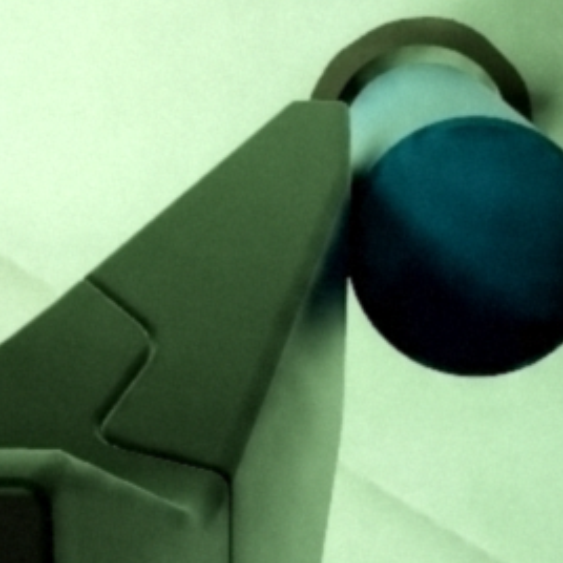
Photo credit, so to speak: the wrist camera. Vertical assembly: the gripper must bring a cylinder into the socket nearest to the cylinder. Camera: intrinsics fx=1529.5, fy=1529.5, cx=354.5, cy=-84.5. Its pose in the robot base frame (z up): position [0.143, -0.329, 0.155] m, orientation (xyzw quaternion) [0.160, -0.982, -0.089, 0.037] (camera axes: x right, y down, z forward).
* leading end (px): (425, 147)
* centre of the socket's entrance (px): (419, 131)
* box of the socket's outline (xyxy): [330, 44, 507, 215]
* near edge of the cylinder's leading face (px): (402, 64)
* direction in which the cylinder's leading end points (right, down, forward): [-0.02, 0.03, 1.00]
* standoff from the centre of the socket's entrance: 4.2 mm
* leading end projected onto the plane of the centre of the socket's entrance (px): (421, 132)
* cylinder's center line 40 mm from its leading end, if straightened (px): (479, 345)

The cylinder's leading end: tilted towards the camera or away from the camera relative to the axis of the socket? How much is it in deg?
away, 13 degrees

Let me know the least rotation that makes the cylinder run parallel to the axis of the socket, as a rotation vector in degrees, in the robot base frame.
[-11, -6, 0]

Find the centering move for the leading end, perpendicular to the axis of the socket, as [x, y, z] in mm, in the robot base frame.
[0.3, -0.1, 0.0]

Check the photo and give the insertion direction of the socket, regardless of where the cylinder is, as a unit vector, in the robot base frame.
[0.00, 0.00, -1.00]

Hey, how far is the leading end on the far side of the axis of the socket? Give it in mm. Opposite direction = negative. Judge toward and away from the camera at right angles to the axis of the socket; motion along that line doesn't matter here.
0.2

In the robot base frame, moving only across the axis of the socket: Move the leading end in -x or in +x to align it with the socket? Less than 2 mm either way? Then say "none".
none
